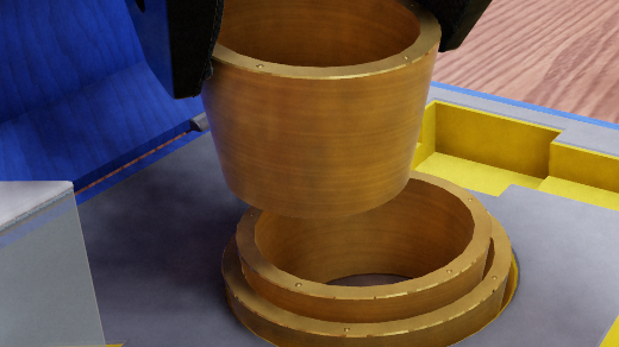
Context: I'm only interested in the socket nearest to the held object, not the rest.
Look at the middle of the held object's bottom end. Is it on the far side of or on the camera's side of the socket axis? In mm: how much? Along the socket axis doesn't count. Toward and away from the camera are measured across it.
Camera's side, 4 mm

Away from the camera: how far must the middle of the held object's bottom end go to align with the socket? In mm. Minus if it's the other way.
4

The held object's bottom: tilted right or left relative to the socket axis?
Left

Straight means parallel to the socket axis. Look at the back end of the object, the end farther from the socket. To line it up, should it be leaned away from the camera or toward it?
Away

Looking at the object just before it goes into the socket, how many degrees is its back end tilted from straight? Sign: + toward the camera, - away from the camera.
+3°

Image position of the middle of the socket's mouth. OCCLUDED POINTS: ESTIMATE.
(367,225)

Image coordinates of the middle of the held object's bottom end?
(319,170)

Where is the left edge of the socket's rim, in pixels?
(254,231)

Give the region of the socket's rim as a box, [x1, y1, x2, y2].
[255, 174, 473, 285]

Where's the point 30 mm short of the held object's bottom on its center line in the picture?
(315,23)

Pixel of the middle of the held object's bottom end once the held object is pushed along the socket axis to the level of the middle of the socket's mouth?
(323,237)

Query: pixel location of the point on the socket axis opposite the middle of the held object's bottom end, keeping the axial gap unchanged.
(364,159)

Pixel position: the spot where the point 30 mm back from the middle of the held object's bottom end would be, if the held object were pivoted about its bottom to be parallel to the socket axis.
(309,19)
